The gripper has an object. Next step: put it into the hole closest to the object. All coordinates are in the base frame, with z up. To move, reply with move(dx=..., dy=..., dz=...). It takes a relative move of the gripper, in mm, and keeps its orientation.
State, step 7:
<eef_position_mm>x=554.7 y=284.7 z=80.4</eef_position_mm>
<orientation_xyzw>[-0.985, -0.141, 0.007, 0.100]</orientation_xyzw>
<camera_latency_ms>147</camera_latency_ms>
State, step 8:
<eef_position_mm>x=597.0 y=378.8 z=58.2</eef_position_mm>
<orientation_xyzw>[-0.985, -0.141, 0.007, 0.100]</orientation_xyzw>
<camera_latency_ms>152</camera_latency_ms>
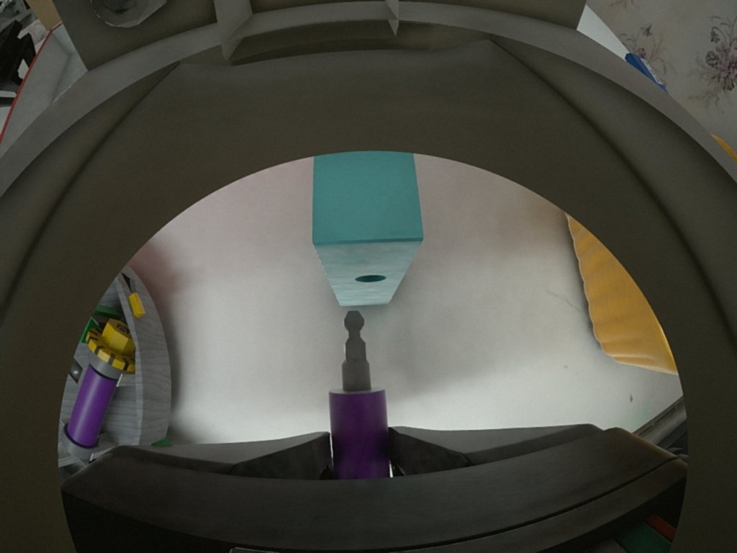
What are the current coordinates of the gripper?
x=597.0 y=378.8 z=58.2
